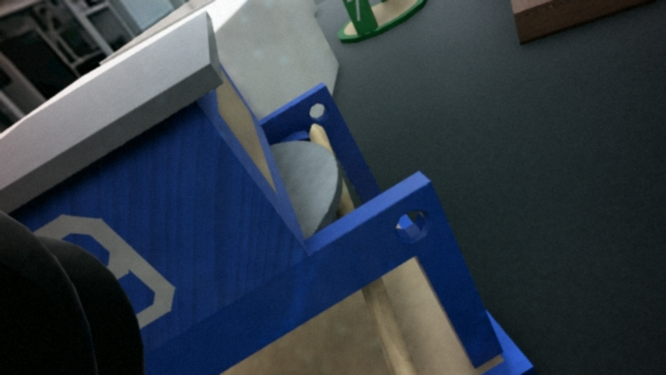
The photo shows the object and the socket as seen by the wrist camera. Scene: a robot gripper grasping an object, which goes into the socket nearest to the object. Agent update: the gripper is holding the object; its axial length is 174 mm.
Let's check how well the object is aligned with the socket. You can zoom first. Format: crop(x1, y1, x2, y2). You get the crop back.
crop(260, 70, 360, 170)
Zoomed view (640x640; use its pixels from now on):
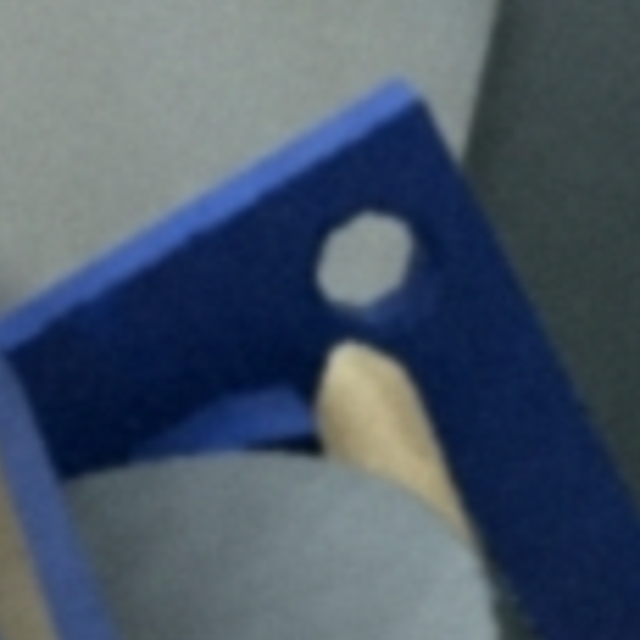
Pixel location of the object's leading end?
(349, 359)
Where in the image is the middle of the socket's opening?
(375, 272)
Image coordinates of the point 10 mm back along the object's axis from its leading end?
(376, 433)
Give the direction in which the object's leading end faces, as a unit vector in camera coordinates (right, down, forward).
[-0.25, -0.69, 0.68]
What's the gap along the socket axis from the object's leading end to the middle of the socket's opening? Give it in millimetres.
16 mm
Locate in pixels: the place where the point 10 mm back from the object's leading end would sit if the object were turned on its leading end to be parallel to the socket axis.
(379, 400)
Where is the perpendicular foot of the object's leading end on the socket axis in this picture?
(423, 330)
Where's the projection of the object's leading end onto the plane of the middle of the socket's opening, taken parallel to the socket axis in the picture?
(306, 299)
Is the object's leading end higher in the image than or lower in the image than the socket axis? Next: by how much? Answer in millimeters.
lower, 2 mm
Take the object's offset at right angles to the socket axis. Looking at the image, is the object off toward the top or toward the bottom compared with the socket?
It's off toward the bottom of the image.
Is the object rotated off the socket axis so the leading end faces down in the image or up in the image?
up
